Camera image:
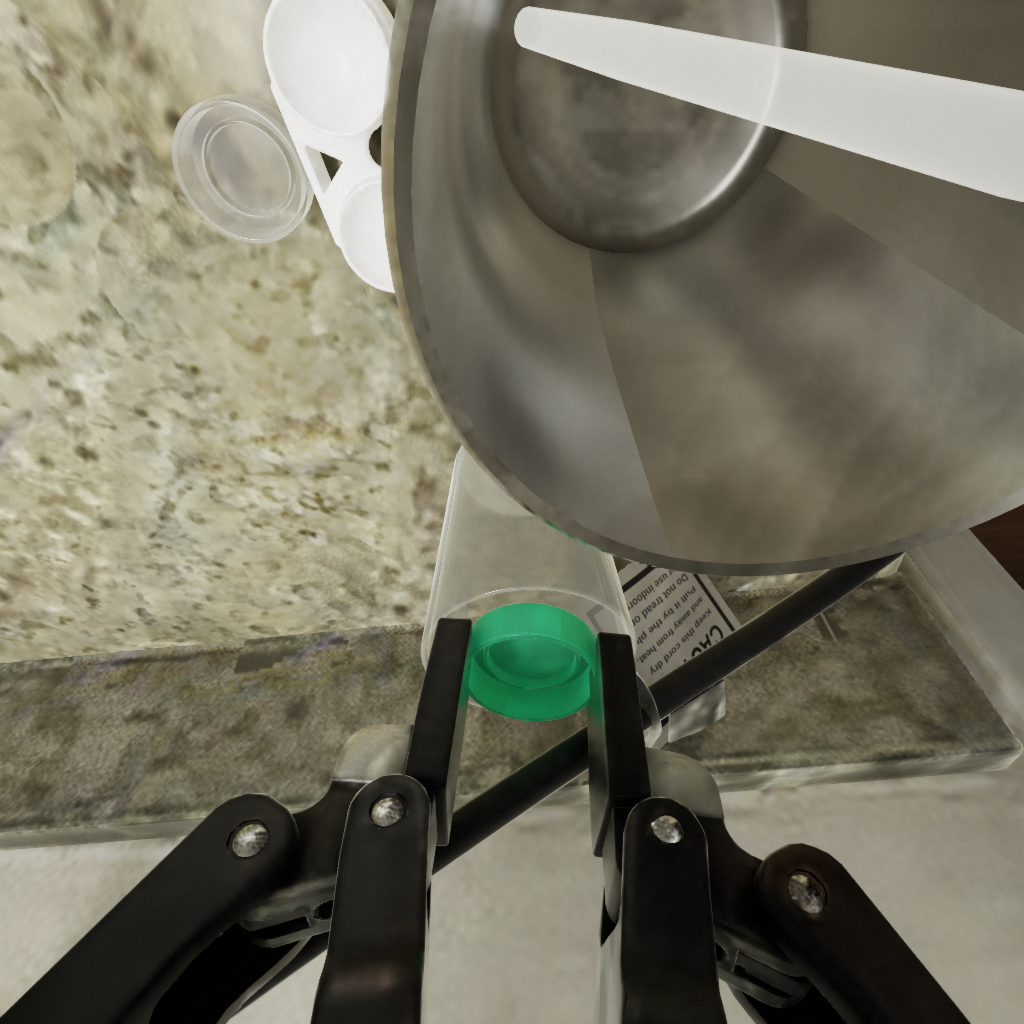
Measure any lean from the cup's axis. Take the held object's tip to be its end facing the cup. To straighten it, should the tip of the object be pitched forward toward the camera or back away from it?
The tip should be pitched forward toward the camera.
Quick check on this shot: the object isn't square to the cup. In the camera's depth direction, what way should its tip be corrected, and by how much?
Toward the camera, 5°
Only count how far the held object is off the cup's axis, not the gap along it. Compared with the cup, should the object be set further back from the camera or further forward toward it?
Further back
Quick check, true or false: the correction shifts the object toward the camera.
False
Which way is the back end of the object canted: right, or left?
It's canted left.
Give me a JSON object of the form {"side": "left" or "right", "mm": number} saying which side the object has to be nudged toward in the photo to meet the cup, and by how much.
{"side": "left", "mm": 1}
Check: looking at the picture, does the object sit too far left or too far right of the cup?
Too far right
